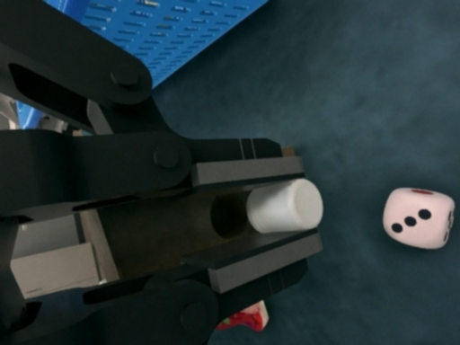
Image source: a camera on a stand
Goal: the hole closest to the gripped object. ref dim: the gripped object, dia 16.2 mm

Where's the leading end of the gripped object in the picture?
[264, 209]

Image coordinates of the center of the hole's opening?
[229, 214]

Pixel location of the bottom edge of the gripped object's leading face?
[267, 233]

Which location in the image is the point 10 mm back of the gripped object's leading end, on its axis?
[286, 206]

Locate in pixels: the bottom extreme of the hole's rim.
[232, 239]

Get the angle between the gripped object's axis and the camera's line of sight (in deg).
43°

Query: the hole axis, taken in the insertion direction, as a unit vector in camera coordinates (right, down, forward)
[-0.64, 0.19, 0.75]

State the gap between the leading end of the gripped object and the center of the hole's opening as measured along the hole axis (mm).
14.8 mm

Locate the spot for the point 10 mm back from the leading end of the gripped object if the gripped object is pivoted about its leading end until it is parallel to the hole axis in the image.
[288, 207]

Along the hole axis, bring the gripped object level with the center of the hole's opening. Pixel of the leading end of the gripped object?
[236, 212]

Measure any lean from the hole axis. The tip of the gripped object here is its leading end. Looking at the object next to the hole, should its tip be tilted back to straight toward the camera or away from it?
Its tip should be tilted back toward the camera.

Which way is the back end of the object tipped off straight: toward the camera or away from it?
The back end is tipped toward the camera.

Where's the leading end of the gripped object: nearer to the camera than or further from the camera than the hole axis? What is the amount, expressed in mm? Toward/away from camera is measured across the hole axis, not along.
further, 3.5 mm
